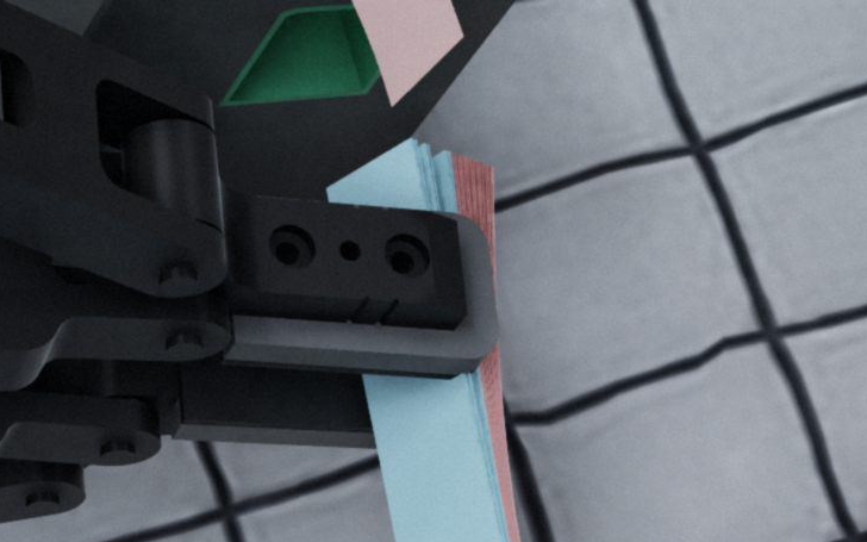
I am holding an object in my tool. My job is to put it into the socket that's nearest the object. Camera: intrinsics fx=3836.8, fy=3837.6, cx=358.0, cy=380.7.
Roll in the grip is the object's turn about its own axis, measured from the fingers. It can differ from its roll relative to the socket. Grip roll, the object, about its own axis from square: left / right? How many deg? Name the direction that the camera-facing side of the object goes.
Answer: 25° right

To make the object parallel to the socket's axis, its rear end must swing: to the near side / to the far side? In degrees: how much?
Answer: 3° to the far side

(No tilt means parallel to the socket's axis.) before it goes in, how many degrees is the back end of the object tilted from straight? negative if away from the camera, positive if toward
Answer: +3°

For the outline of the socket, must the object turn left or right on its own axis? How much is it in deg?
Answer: 20° left

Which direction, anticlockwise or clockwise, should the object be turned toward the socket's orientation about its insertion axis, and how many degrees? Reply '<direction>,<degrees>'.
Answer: anticlockwise,20

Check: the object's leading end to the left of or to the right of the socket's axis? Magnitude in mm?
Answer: 6.1 mm right

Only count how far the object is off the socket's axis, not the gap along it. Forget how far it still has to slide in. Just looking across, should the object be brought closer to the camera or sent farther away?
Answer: closer

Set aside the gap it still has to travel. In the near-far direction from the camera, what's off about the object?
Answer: It's too far from the camera.

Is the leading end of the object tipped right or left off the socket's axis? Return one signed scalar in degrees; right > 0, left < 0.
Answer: 9
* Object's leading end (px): [409, 175]
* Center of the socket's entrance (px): [326, 54]
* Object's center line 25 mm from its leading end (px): [431, 335]
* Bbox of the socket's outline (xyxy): [227, 5, 426, 101]
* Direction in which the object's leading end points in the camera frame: [-0.11, -0.91, 0.41]
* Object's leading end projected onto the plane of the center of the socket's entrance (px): [371, 52]
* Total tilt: 9°
